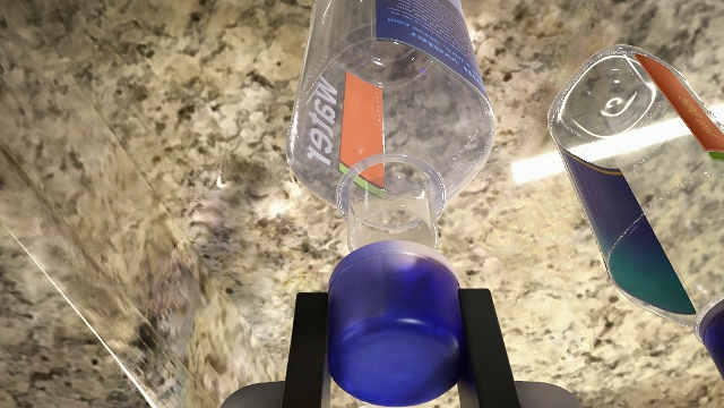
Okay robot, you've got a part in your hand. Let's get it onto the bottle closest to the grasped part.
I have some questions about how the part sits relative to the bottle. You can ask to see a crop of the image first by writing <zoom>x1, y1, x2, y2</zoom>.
<zoom>190, 58, 540, 408</zoom>
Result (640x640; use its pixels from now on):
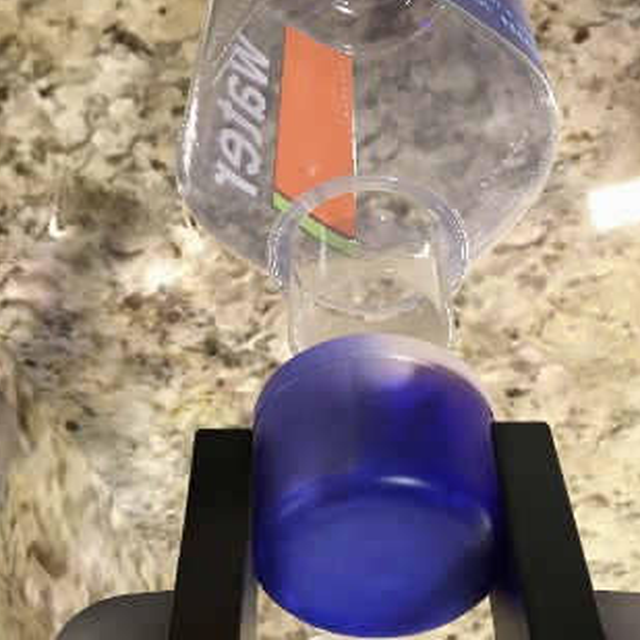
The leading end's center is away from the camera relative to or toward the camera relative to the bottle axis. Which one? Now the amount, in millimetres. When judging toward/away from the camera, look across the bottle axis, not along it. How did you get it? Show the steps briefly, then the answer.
Leading end at (372, 423), bottle at (371, 334)
Gap along the axis ≈ 27.1 mm
Pushed straight on, it lands at (368, 292)
Its miss has a component of 42.8 px toward the camera
Scale that way ≈ 5.23 px/mm
Offset = 42.8 / 5.23 = 8.2 mm
Answer: 8.2 mm toward
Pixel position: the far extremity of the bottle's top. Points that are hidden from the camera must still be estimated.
(373, 396)
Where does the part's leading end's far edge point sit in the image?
(375, 504)
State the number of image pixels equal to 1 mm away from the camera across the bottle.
5.1
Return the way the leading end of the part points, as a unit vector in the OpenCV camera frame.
[0.00, -0.60, 0.80]
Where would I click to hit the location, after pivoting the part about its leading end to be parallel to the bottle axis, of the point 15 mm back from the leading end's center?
(376, 513)
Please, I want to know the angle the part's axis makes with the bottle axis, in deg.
1
